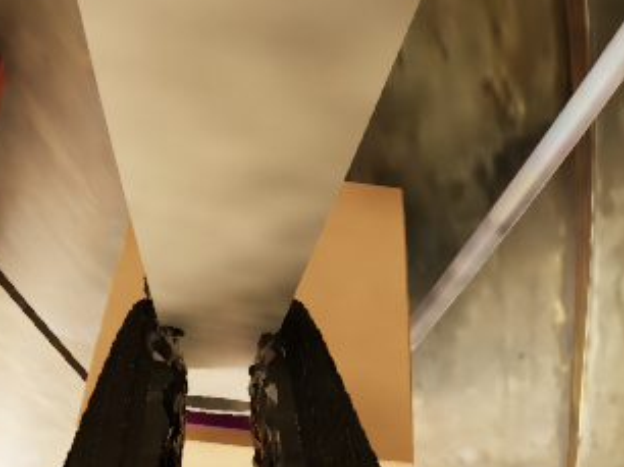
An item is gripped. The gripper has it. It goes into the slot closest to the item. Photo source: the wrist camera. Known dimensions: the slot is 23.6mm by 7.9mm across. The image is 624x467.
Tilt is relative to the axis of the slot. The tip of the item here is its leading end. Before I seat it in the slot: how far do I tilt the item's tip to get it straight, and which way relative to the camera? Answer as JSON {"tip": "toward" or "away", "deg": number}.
{"tip": "toward", "deg": 22}

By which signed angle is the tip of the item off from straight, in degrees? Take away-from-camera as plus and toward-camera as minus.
+22°

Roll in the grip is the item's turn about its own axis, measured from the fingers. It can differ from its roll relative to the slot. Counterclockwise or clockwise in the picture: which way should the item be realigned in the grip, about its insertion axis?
counterclockwise

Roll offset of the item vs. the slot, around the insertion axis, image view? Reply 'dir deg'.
ccw 2

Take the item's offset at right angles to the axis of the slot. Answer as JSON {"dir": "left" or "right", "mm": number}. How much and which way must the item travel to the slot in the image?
{"dir": "right", "mm": 6.4}

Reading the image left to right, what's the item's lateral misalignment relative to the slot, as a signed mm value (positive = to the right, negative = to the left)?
-6.4 mm
